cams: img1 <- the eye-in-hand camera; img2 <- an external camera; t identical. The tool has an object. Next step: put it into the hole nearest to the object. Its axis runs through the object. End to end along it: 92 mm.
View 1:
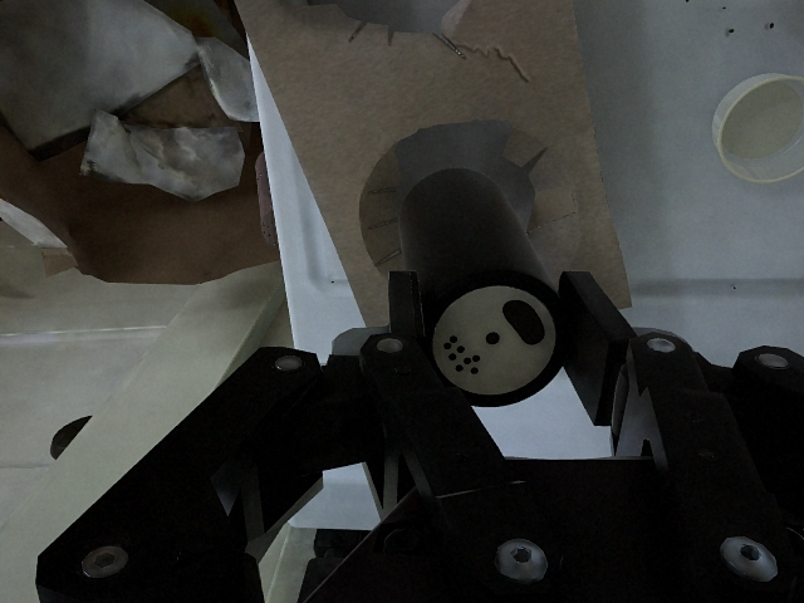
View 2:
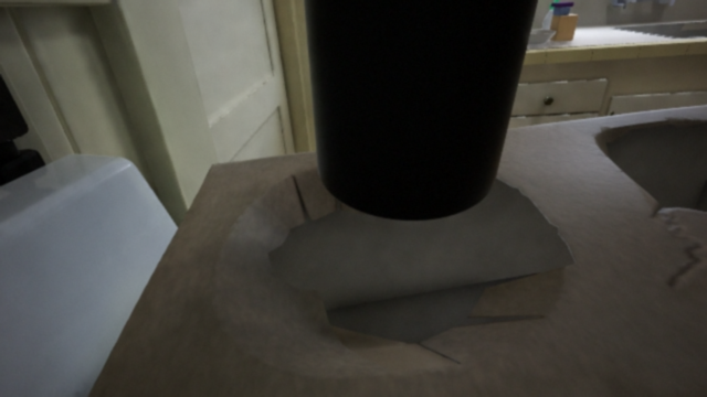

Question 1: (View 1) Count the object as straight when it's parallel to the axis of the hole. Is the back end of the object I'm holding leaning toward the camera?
Yes.

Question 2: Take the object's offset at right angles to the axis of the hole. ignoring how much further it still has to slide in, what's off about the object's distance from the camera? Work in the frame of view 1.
it's too close

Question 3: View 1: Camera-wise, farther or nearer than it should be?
Nearer

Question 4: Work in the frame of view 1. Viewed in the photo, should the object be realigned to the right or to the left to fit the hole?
Right

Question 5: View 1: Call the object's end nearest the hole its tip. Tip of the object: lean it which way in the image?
Right

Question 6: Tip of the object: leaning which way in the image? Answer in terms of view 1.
Left

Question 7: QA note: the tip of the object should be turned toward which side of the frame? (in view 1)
Right
